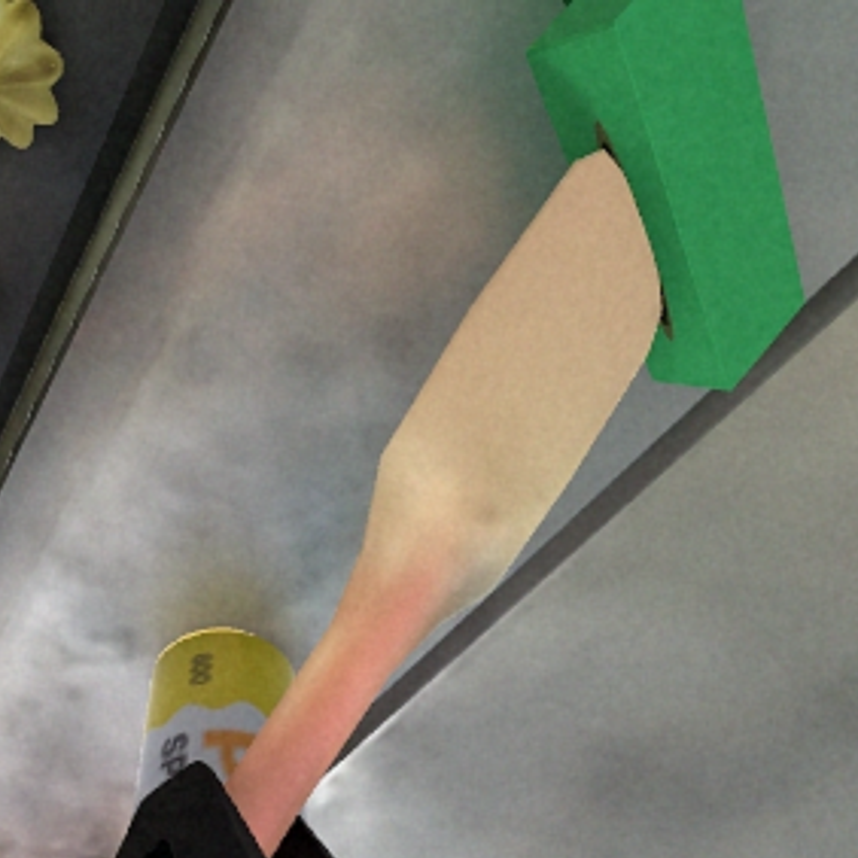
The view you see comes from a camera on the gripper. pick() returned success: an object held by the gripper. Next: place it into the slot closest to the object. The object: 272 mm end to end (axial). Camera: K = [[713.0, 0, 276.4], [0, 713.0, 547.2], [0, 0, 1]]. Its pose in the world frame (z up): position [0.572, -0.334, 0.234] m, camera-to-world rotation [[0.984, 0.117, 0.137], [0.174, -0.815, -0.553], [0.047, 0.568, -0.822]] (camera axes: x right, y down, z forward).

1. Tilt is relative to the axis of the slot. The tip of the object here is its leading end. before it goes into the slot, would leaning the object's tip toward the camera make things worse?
no
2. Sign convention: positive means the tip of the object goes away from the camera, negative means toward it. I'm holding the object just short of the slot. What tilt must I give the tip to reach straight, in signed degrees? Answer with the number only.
-7
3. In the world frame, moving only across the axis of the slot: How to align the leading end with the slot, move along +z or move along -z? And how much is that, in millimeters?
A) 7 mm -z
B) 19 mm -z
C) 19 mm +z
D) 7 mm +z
A
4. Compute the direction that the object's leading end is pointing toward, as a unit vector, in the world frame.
[0.50, 0.61, -0.61]
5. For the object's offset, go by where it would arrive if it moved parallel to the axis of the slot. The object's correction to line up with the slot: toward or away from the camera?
Away
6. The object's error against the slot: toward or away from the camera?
Toward
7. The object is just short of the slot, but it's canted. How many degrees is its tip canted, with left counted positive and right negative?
+7°
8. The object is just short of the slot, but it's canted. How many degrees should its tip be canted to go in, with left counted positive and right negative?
-7°
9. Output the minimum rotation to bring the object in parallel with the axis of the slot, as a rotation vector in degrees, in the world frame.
[7, -7, -1]
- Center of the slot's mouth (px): (637, 241)
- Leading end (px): (641, 227)
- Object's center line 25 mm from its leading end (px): (587, 308)
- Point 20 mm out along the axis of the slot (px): (584, 302)
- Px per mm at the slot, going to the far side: 3.2
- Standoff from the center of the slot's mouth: 5 mm
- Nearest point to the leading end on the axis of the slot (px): (623, 258)
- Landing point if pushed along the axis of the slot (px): (656, 209)
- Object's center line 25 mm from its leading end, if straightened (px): (569, 308)
